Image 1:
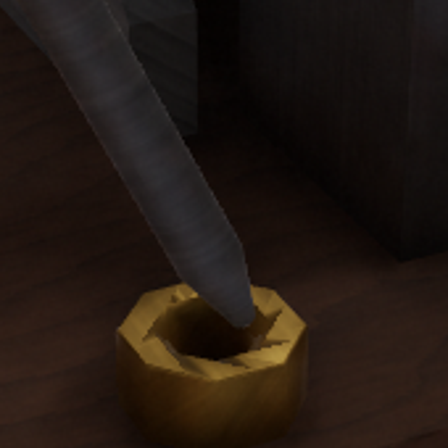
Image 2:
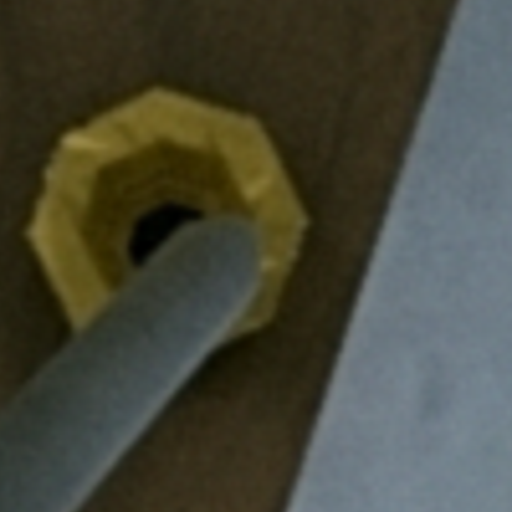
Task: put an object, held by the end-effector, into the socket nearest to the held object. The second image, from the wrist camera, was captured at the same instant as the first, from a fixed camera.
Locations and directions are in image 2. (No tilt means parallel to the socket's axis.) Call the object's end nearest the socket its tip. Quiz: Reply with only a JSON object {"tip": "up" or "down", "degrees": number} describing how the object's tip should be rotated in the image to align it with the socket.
{"tip": "down", "degrees": 19}
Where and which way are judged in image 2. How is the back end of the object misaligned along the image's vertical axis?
Tilted down
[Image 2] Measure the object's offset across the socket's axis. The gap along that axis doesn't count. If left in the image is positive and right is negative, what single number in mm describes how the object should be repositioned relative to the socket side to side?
+4.7 mm
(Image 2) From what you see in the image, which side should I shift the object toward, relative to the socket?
The left
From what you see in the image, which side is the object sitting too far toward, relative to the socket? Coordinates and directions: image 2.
The right
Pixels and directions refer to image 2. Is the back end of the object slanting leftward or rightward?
It slants leftward.
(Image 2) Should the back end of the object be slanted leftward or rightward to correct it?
It should be slanted rightward.
